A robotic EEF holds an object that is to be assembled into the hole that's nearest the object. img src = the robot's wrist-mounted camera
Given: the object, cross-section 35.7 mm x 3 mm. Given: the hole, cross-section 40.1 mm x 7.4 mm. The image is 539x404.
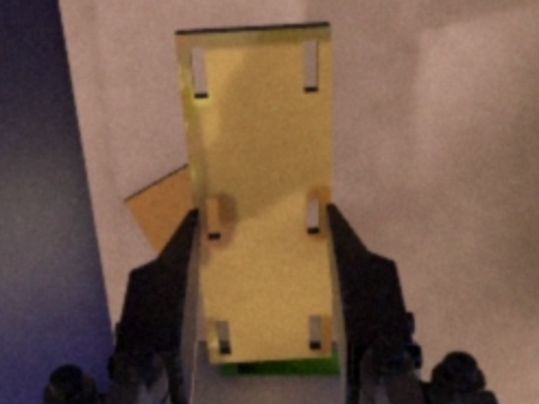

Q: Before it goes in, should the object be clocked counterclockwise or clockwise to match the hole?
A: clockwise
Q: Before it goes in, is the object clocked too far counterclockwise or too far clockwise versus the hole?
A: counterclockwise
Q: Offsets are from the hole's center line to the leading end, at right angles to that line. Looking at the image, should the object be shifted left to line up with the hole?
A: No
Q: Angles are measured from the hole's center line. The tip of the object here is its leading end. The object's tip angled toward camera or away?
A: toward
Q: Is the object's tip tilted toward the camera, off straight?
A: Yes.
